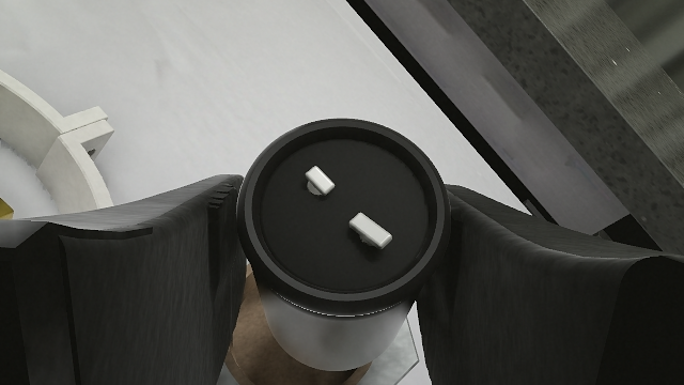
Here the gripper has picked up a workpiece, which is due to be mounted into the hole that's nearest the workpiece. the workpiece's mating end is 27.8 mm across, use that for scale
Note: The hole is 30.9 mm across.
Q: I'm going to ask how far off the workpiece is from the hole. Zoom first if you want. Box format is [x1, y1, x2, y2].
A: [180, 35, 530, 385]
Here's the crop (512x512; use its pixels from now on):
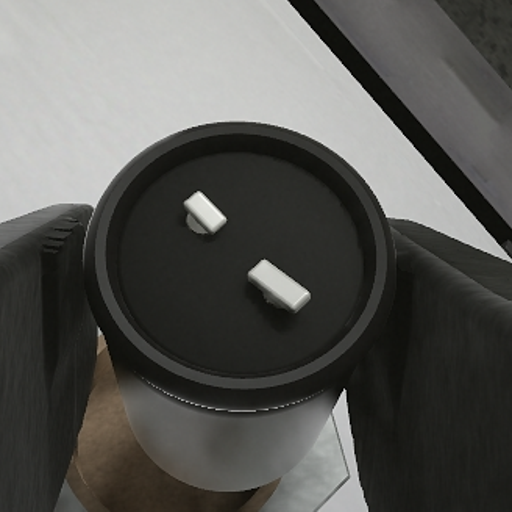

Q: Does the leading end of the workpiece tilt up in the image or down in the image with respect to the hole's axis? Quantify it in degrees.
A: down, 2°

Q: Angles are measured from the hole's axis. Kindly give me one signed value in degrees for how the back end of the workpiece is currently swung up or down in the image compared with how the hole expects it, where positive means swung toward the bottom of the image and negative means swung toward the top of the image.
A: -2°

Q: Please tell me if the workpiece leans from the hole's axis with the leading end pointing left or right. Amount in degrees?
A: right, 1°

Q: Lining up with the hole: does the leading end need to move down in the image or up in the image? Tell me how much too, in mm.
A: down, 2.0 mm

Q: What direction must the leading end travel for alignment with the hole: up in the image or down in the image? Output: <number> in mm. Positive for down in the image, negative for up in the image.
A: 2.0
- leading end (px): [226, 389]
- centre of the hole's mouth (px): [175, 420]
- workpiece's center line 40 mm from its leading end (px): [239, 266]
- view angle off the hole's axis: 13°
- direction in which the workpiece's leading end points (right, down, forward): [-0.04, 0.46, 0.89]

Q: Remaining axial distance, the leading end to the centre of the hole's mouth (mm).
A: Hard to tell from nearly end-on: roughly 3 to 16 mm. A look from the side would settle it.
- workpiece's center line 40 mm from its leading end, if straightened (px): [248, 278]
